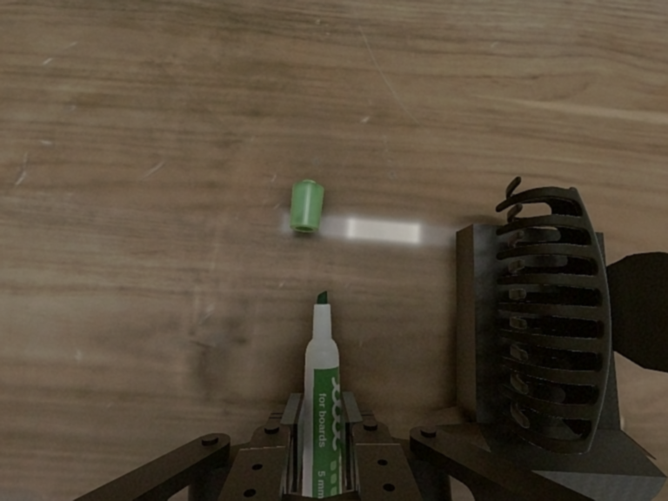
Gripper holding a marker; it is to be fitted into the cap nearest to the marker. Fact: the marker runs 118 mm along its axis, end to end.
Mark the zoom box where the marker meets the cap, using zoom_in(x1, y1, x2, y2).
zoom_in(220, 190, 410, 380)
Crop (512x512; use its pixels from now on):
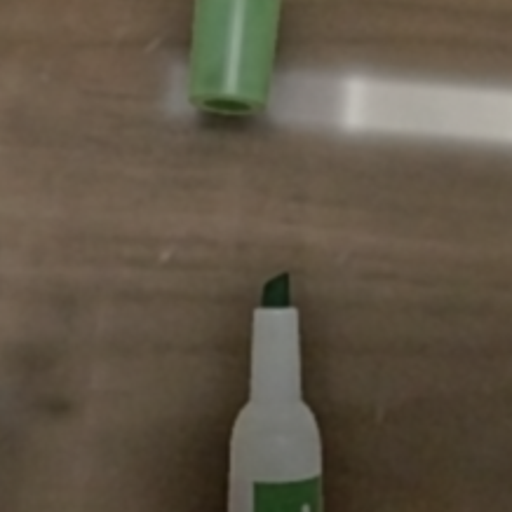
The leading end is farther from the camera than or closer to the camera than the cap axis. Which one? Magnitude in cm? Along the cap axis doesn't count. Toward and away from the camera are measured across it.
Closer, 0.55 cm
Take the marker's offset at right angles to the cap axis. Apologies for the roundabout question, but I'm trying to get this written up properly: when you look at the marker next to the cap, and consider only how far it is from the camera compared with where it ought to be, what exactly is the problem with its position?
It's too close to the camera
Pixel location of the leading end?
(280,271)
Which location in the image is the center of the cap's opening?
(227,105)
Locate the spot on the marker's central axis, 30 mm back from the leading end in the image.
(280,441)
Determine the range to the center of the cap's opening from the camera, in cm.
15.2 cm
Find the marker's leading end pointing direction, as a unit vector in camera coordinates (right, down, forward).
[-0.01, -0.99, 0.16]
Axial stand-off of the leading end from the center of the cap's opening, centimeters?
3.17 cm
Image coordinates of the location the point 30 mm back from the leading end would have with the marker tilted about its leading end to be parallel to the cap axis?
(265,441)
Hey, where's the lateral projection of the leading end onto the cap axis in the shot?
(210,266)
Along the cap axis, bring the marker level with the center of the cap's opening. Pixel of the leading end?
(294,105)
